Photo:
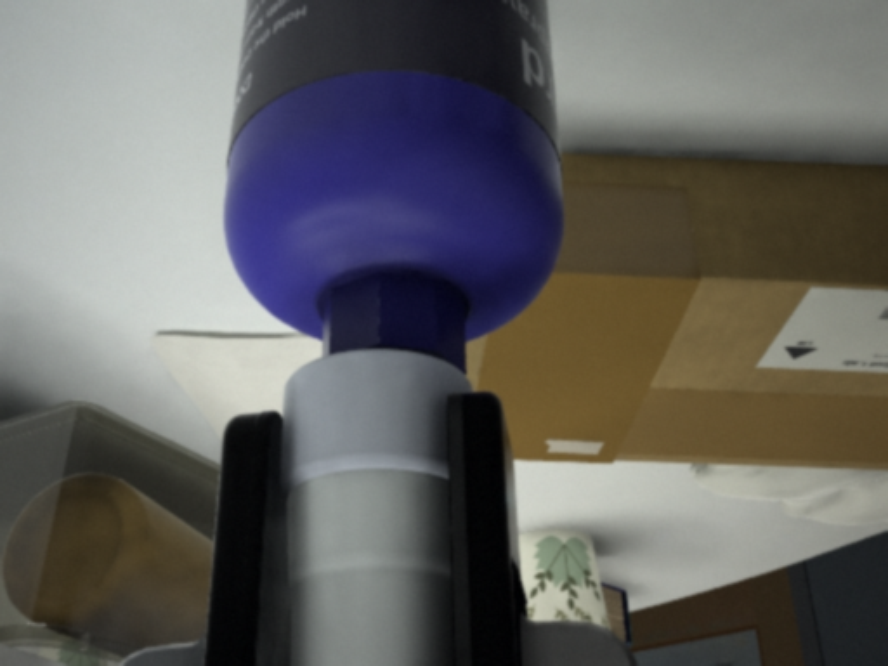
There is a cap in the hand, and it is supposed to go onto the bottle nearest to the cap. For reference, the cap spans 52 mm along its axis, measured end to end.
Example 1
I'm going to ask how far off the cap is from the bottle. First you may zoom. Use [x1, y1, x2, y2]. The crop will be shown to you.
[190, 146, 710, 666]
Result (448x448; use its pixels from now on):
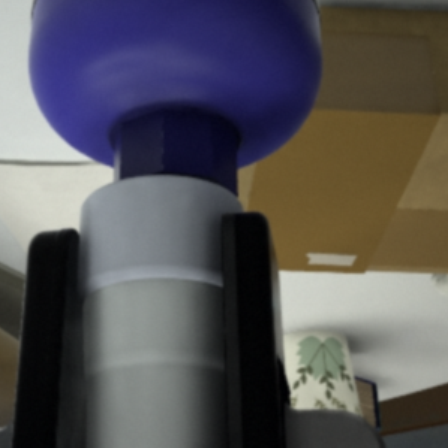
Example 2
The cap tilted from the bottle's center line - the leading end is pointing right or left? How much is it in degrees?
1° left
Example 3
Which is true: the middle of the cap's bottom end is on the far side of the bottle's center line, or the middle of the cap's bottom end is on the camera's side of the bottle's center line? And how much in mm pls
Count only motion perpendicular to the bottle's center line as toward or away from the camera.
0 mm
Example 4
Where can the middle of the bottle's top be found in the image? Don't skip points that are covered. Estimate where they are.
(174, 201)
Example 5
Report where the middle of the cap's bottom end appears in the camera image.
(162, 211)
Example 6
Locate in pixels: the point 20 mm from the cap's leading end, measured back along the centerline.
(161, 337)
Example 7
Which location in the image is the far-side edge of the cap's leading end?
(162, 242)
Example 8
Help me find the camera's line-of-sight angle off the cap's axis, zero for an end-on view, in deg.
65
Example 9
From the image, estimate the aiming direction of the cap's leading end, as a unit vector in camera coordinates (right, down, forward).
[-0.02, -0.88, 0.47]
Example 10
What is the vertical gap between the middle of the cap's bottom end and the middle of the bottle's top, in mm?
2
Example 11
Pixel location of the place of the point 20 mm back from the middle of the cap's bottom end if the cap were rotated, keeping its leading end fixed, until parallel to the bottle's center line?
(159, 336)
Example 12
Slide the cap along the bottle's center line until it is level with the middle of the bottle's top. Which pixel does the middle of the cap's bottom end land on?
(162, 200)
